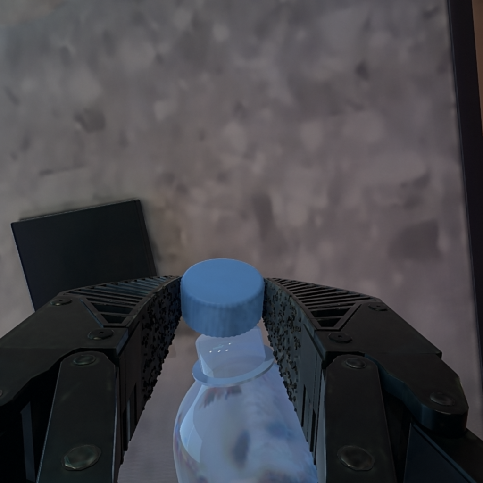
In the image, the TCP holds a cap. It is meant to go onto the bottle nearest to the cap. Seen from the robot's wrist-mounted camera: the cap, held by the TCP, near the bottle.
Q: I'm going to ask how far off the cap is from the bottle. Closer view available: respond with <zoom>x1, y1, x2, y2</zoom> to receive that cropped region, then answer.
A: <zoom>140, 220, 280, 360</zoom>
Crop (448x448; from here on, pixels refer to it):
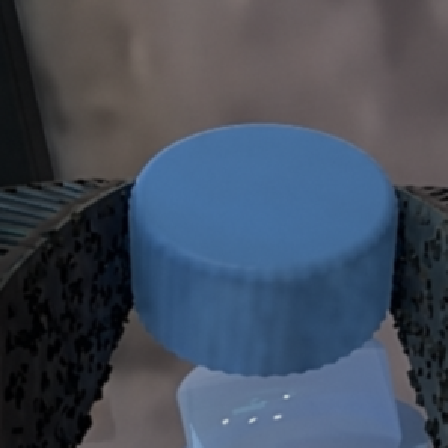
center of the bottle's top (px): [281, 371]
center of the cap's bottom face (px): [262, 287]
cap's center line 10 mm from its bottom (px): [263, 217]
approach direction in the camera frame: [0.18, 0.97, 0.17]
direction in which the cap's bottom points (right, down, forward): [-0.04, 0.87, 0.48]
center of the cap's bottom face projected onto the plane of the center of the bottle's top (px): [279, 370]
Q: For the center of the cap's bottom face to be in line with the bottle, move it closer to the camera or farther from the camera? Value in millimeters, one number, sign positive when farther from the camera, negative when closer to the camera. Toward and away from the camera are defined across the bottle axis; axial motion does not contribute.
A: -1
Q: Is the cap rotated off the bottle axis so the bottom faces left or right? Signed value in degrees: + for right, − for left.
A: -10
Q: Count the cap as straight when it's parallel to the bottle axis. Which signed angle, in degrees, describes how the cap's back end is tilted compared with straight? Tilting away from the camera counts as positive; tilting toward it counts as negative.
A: -21°
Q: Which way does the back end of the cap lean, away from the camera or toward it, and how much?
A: Toward the camera, 21 degrees.
